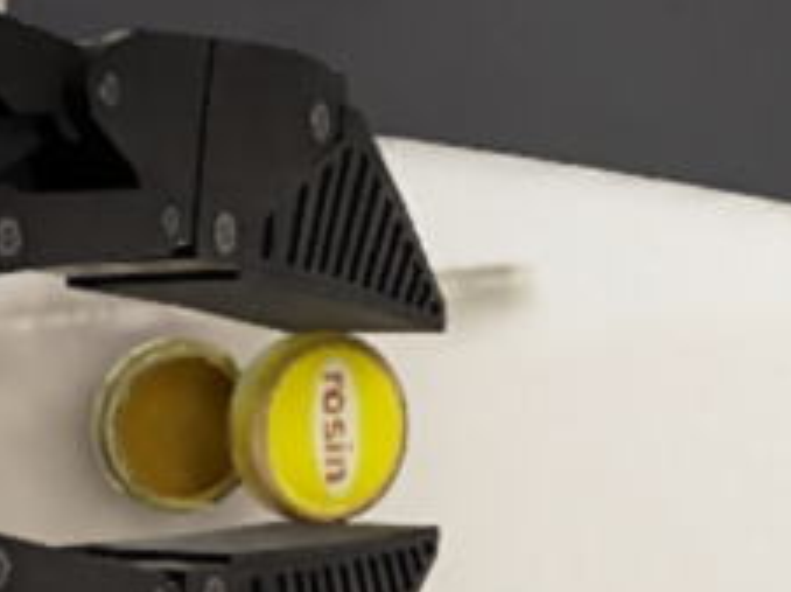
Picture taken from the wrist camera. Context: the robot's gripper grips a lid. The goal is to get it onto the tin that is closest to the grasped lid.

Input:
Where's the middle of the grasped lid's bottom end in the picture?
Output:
[308, 427]
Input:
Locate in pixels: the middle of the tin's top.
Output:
[188, 429]
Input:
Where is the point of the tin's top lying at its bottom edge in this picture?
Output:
[195, 509]
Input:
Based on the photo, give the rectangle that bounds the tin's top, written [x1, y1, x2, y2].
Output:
[112, 348, 263, 509]
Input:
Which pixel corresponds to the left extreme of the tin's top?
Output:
[112, 438]
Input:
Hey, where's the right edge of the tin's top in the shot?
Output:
[263, 421]
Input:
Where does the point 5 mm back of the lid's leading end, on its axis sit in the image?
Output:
[325, 427]
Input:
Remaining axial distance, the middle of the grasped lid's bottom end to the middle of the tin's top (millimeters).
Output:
Can't tell exactly from nearly end-on: roughly 2 to 27 mm. A look from the side would help.
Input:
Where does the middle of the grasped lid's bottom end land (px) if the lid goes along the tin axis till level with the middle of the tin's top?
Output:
[275, 419]
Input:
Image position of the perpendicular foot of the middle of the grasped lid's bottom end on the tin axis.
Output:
[215, 438]
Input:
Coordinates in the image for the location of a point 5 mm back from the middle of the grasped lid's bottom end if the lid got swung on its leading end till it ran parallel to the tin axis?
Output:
[318, 429]
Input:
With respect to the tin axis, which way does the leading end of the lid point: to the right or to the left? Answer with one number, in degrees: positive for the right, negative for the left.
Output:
-15
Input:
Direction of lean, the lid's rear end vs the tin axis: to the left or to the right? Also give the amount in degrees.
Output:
15 degrees right
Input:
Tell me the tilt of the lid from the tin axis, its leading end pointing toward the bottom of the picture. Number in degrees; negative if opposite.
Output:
3
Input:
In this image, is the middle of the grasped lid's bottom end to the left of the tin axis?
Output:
No
